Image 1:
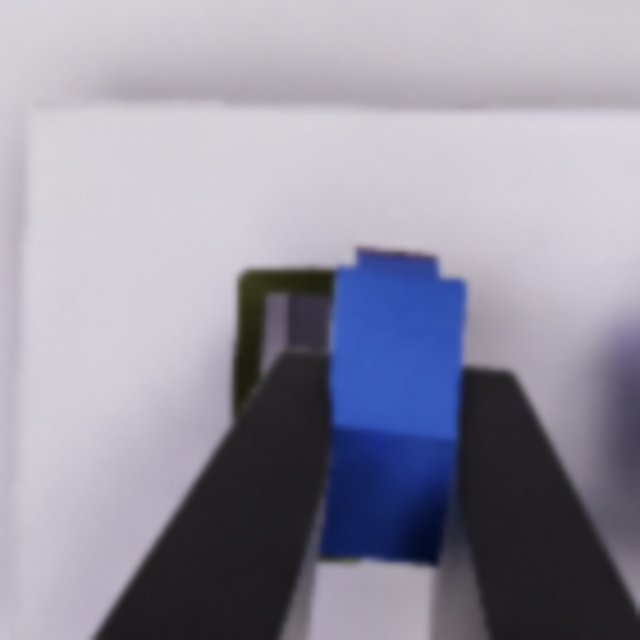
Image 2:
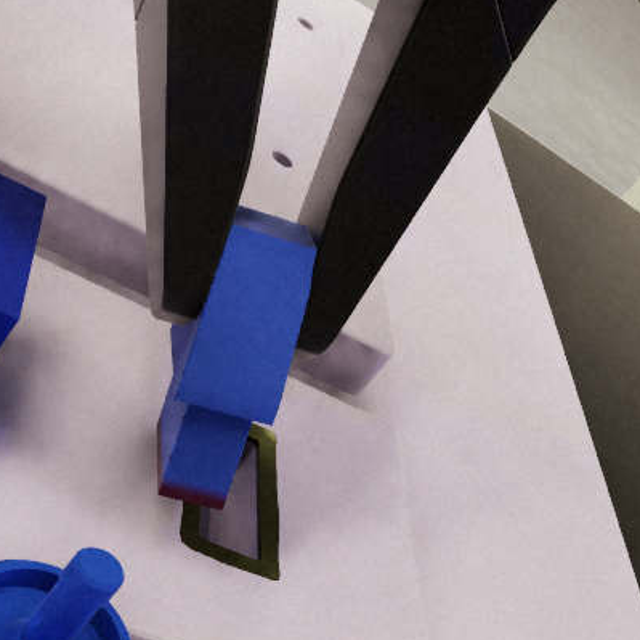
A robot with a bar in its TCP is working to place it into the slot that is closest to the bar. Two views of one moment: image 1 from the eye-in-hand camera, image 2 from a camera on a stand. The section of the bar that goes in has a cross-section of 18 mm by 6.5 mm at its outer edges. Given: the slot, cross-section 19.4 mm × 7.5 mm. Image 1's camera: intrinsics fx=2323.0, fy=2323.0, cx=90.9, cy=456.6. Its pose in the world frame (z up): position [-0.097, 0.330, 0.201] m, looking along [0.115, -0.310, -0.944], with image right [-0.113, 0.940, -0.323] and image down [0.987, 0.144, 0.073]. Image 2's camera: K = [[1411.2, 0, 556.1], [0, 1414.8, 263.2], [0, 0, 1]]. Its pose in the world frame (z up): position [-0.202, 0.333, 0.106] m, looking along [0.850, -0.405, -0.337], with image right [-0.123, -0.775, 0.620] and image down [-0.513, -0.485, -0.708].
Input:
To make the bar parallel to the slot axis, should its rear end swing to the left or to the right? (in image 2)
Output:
Right
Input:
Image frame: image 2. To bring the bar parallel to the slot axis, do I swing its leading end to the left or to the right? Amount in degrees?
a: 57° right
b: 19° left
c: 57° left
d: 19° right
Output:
b
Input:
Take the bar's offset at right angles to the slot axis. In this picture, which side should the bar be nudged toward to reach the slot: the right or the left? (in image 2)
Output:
It should be nudged toward the right.
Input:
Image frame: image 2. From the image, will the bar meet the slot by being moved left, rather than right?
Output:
No
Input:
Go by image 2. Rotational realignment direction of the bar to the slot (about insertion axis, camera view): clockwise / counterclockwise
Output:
counterclockwise
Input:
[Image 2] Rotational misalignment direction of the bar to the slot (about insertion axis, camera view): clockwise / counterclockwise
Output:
clockwise
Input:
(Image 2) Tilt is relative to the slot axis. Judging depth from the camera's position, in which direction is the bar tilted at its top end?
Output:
Away from the camera's position
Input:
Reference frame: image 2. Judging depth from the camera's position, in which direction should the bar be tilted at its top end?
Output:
Toward the camera's position
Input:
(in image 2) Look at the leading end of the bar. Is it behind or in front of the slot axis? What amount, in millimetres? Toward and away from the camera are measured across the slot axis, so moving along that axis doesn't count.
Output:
7.5 mm in front
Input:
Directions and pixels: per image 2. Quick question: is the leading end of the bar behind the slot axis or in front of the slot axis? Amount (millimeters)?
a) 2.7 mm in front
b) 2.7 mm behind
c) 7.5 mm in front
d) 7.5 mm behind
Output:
c
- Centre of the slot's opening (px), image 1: [301, 412]
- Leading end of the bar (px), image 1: [385, 358]
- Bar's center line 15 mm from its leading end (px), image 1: [385, 432]
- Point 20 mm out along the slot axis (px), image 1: [237, 427]
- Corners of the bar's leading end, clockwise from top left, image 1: [355, 246], [438, 253], [413, 467], [334, 459]
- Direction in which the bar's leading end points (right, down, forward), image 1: [0.11, -0.39, 0.91]
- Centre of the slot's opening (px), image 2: [231, 485]
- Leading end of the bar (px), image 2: [187, 465]
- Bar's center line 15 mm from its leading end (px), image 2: [235, 330]
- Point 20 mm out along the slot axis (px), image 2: [336, 357]
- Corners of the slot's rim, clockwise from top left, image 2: [202, 414], [259, 440], [262, 563], [198, 537]
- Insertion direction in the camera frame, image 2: [-0.62, 0.71, 0.34]
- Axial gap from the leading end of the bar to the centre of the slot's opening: 3.9 mm
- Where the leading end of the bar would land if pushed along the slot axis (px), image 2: [167, 491]
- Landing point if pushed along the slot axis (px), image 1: [395, 357]
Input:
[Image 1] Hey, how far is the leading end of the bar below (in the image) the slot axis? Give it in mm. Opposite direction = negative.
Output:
-4.6
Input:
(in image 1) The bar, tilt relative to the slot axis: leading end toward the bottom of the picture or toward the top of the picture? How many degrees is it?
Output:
19° up
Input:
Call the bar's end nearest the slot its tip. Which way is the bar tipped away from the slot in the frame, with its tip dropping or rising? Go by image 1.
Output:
rising
